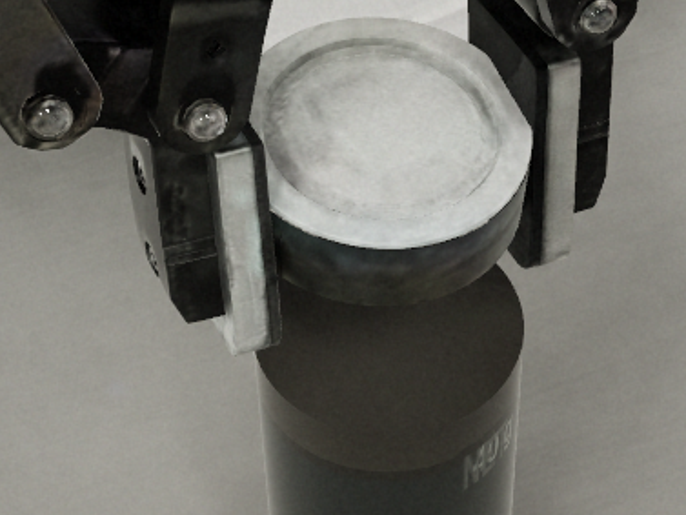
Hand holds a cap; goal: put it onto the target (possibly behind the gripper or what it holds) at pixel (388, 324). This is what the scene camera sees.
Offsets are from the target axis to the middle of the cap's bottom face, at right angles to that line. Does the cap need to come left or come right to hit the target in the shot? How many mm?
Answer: Right, 1.6 mm
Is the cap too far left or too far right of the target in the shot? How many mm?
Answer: Left, 1.6 mm
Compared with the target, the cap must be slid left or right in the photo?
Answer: Right
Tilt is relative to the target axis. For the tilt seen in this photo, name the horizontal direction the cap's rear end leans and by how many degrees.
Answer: Right, 4°
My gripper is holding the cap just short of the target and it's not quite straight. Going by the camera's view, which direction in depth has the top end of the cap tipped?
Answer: Toward the camera
